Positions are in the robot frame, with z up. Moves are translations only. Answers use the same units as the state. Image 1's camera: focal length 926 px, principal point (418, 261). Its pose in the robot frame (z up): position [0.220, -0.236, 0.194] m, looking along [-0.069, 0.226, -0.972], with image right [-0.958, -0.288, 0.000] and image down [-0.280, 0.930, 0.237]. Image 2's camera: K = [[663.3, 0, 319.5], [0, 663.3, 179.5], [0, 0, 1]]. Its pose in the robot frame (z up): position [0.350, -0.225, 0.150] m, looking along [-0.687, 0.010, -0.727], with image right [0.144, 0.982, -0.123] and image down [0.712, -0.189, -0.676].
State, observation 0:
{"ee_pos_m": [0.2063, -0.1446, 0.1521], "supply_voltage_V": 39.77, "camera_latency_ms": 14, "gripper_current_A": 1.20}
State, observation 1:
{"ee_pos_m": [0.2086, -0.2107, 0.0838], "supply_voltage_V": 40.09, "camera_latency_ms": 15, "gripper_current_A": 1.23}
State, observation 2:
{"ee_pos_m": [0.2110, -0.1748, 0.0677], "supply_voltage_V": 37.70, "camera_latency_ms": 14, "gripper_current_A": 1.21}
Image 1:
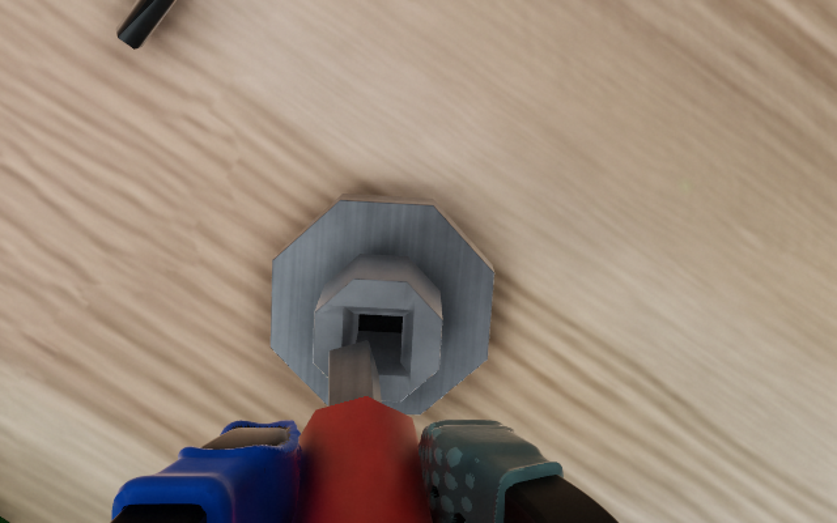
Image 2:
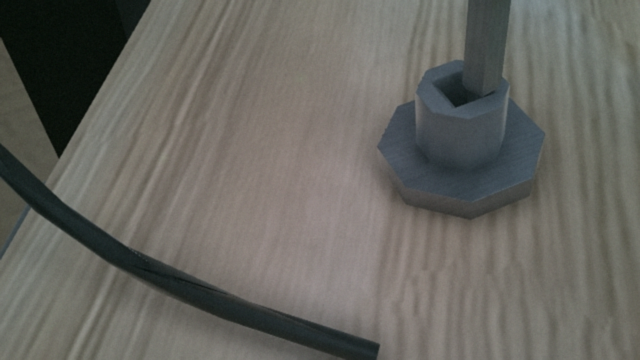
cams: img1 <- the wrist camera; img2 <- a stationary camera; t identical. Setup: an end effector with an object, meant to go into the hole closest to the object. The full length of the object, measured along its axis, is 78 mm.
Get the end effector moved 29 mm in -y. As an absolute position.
[0.2110, -0.2038, 0.0677]

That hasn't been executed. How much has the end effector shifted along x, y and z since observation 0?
[0.0047, -0.0302, -0.0844]

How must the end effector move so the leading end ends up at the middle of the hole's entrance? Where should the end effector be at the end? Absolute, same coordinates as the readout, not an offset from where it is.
[0.2077, -0.1790, 0.0667]

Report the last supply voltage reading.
37.70 V
